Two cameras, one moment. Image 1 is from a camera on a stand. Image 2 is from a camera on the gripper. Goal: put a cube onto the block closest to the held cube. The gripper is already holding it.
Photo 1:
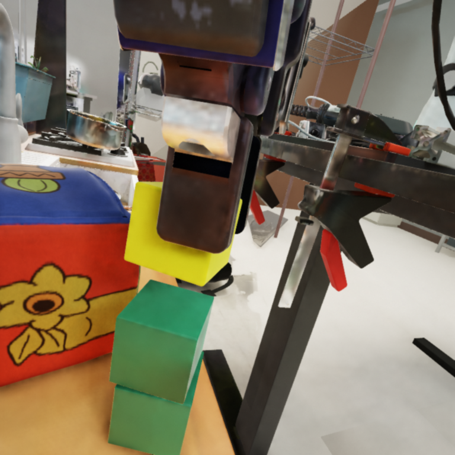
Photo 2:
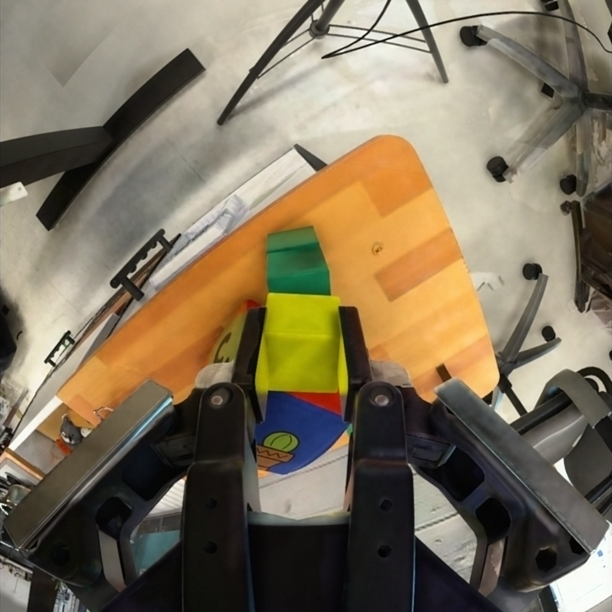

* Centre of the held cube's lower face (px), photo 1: [180, 262]
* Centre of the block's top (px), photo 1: [170, 304]
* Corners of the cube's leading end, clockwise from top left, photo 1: [122, 260], [164, 243], [228, 263], [202, 288]
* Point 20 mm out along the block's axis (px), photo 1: [179, 258]
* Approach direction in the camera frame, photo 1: [-0.22, 0.93, 0.30]
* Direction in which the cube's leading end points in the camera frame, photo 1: [-0.23, 0.95, 0.21]
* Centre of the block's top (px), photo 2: [301, 301]
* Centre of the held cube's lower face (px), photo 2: [302, 322]
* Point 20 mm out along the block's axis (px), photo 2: [304, 325]
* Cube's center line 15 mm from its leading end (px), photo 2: [302, 345]
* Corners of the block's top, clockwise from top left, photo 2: [265, 278], [330, 270], [333, 322], [275, 329]
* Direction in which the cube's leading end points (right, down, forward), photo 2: [0.00, -0.55, 0.84]
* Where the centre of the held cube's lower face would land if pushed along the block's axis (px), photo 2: [299, 300]
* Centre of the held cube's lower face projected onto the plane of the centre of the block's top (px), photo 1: [172, 304]
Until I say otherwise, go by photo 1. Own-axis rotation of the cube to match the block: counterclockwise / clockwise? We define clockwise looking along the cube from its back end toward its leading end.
Counterclockwise
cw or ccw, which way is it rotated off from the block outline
cw
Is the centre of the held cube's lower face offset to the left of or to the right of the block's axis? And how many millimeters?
1 mm right
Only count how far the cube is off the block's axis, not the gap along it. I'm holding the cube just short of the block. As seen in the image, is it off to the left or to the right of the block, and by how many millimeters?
To the right, 1 mm
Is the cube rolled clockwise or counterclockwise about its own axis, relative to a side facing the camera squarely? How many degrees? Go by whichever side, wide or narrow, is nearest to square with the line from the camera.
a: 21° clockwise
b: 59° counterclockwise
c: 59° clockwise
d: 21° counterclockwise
a
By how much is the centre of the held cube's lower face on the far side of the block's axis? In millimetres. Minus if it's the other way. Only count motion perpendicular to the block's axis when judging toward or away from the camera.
+1
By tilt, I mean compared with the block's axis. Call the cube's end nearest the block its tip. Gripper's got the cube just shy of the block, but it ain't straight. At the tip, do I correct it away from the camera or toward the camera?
Away
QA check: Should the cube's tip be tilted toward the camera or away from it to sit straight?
The tip should be tilted 5° away from the camera.
